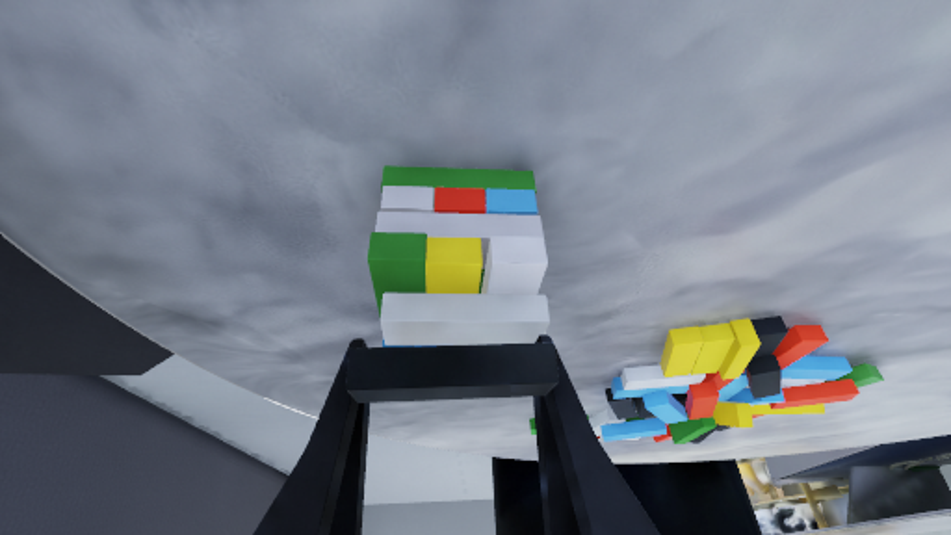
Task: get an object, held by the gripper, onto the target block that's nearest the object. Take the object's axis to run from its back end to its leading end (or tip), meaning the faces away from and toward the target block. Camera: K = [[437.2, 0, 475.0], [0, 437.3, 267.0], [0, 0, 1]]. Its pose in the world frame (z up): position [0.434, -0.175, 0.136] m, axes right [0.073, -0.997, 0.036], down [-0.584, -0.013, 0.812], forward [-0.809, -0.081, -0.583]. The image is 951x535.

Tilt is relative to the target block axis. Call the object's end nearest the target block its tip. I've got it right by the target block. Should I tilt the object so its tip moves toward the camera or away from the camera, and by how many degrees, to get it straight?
Tip away from the camera, 8°
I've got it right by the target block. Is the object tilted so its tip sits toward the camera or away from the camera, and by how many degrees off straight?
Tip toward the camera, 8°
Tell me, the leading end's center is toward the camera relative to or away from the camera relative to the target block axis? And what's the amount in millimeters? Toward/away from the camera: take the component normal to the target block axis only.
0.2 mm away
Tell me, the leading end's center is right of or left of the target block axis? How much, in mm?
0.3 mm left
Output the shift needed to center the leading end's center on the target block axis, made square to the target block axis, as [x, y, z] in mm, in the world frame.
[0.2, -0.3, 0.0]
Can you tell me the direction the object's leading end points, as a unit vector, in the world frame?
[0.13, 0.02, -0.99]
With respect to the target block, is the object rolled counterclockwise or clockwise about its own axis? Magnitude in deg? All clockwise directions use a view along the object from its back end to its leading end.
1 degree counterclockwise
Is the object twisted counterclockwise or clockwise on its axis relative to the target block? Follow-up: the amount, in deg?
1 degree counterclockwise
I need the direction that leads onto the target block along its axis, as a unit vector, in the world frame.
[0.00, 0.00, -1.00]
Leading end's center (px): [452, 354]
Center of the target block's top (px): [453, 279]
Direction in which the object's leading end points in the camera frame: [-0.05, -0.88, 0.47]
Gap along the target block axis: 23.7 mm
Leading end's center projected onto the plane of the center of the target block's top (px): [452, 279]
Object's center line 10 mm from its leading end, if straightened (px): [453, 391]
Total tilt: 8 degrees
